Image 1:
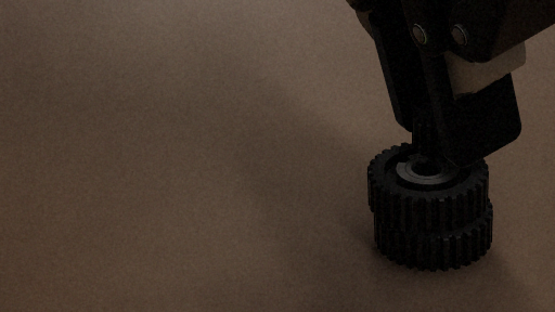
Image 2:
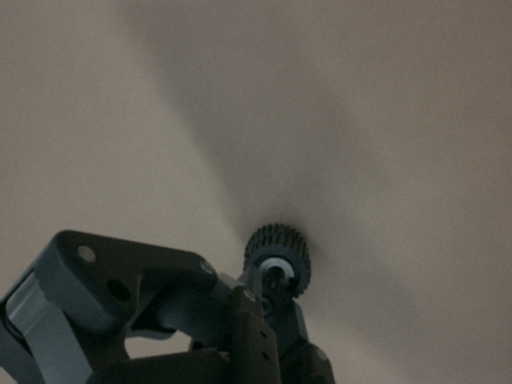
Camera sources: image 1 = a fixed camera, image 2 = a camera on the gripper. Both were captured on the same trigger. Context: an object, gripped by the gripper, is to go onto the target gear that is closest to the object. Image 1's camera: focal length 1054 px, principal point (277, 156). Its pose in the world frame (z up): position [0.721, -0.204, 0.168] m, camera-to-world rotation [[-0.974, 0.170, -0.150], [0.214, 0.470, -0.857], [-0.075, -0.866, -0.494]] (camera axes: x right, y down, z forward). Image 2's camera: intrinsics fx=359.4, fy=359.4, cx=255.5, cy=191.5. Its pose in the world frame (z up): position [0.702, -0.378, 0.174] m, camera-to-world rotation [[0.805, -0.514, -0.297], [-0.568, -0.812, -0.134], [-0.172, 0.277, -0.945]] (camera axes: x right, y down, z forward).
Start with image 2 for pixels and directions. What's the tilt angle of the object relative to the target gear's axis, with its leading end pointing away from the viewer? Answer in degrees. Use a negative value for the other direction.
0

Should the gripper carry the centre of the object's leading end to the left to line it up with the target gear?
No

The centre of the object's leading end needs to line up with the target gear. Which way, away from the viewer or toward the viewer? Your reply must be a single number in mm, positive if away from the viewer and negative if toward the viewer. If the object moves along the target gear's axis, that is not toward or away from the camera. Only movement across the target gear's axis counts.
-10.6

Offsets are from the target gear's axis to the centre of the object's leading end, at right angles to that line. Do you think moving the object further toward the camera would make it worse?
No
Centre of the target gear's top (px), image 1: (427, 167)
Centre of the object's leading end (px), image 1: (453, 143)
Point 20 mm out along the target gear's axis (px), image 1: (426, 101)
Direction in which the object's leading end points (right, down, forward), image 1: [0.07, 0.87, 0.50]
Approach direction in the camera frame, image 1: [0.08, 0.87, 0.49]
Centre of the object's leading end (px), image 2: (265, 294)
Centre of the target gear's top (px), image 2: (276, 273)
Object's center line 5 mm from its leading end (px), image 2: (264, 300)
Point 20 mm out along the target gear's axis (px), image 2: (270, 297)
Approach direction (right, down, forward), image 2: [0.17, -0.28, 0.95]
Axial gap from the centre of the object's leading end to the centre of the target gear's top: 2.8 mm
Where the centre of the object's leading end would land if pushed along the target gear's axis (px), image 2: (266, 291)
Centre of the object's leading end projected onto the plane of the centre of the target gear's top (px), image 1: (453, 152)
